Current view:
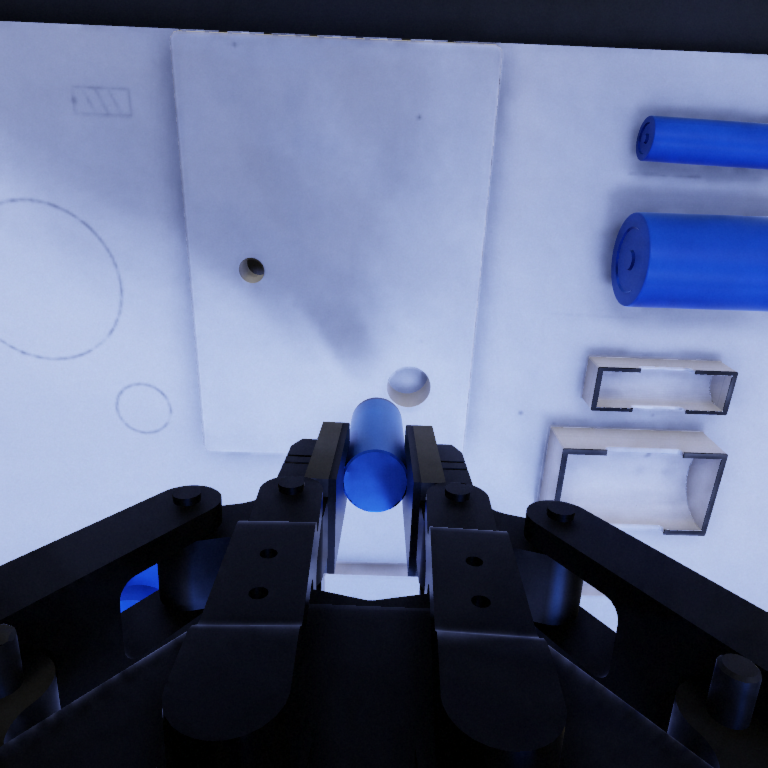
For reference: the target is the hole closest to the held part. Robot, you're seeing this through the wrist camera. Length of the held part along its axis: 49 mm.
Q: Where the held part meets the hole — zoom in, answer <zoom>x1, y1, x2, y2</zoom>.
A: <zoom>250, 310, 530, 590</zoom>
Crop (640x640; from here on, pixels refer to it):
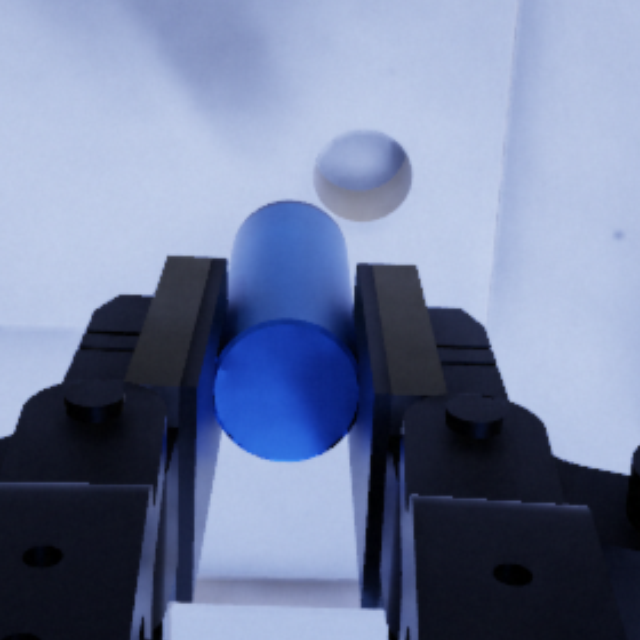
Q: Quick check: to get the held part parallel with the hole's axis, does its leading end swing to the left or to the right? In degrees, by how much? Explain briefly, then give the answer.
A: Leading end at (289, 254)
30 mm back along its center line: (287, 330)
If it were straight, that would be at (287, 363)
The difference has a component of 1.7 px to the right
At about 8.44 px/mm, that's 1.7 / 8.44 = 0.2 mm
Its back end leans asin(0.2 / 30) = 0° that way
Answer: 0°
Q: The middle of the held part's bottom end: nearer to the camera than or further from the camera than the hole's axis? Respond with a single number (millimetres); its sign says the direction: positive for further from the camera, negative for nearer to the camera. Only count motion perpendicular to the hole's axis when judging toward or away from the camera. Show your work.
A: Leading end at (289, 254), hole at (362, 176)
Gap along the axis ≈ 43.7 mm
Pushed straight in, it lands at (292, 142)
Its miss has a component of 37.0 px nearer to the camera
Scale that way ≈ 5.48 px/mm
Offset = 37.0 / 5.48 = 6.8 mm
Answer: -6.8
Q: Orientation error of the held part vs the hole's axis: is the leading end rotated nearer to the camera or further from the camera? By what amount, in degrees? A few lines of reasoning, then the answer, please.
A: If it were straight, the held part would be seen about 26° from end-on
It's seen about 17° from end-on
Its back end leans 26 - 17 = 9° nearer to the camera, so its leading end points further from the camera
Answer: further, 9°
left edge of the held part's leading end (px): (231, 257)
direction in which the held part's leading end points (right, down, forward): [0.00, -0.24, 0.97]
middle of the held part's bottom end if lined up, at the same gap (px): (374, 294)
